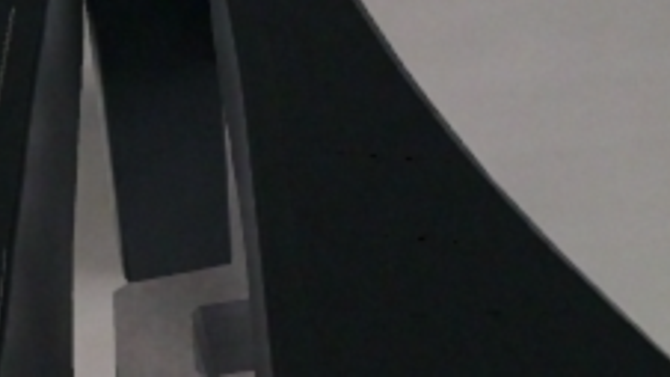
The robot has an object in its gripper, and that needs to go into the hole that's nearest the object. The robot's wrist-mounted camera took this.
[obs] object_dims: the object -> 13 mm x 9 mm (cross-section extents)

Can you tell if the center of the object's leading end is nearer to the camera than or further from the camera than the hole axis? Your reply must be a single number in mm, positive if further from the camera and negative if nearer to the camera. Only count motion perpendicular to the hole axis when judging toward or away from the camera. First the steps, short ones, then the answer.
Leading end at (173, 250), hole at (252, 333)
Gap along the axis ≈ 12.3 mm
Pushed straight in, it lands at (190, 316)
Its miss has a component of 30.1 px further from the camera
Scale that way ≈ 6.62 px/mm
Offset = 30.1 / 6.62 = 4.5 mm
=> 4.5
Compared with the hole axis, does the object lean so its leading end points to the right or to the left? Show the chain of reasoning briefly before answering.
Leading end at (173, 250)
30 mm back along its center line: (156, 58)
If it were straight, that would be at (124, 59)
The difference has a component of 31.8 px to the right
At about 9.47 px/mm, that's 31.8 / 9.47 = 3.4 mm
Its tail end leans asin(3.4 / 30) = 7° that way, so its leading end points to the left
=> left
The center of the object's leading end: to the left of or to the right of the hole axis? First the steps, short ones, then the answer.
Leading end at (173, 250), hole at (252, 333)
Gap along the axis ≈ 12.3 mm
Pushed straight in, it lands at (190, 316)
Its miss has a component of 56.0 px to the left
Scale that way ≈ 8.16 px/mm
Offset = 56.0 / 8.16 = 6.9 mm
=> left
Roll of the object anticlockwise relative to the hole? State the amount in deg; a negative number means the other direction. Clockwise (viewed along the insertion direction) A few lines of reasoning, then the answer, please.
Across its leading end, its midline runs from (119, 260) to (226, 240)
Matched to the hole, that would run from (119, 254) to (228, 246)
So it's rolled about 8° anticlockwise
=> 8
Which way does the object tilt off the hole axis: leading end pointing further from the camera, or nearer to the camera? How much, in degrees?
further, 1°
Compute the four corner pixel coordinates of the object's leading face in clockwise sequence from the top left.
(113, 232), (218, 212), (236, 269), (126, 289)
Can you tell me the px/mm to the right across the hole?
8.3
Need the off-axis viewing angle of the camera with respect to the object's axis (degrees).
41°
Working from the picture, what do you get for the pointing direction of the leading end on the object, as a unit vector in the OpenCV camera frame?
[0.09, 0.81, 0.58]
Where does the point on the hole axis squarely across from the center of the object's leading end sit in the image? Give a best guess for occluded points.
(237, 265)
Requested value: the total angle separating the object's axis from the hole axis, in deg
7°
